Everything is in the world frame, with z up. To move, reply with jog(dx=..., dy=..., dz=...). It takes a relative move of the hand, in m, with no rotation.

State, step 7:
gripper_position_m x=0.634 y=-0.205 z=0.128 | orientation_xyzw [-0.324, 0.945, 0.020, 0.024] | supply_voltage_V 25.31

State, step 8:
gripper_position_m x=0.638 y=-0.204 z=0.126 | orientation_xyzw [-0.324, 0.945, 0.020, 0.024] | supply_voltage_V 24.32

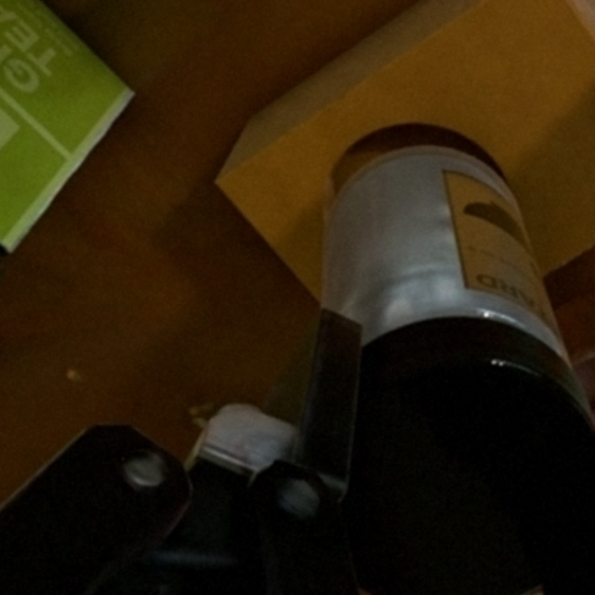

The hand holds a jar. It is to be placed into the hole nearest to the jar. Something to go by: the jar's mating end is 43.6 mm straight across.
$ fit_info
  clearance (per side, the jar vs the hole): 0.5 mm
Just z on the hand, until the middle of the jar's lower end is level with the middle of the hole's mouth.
jog(dx=0.000, dy=0.000, dz=-0.016)
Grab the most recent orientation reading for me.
[-0.324, 0.945, 0.020, 0.024]
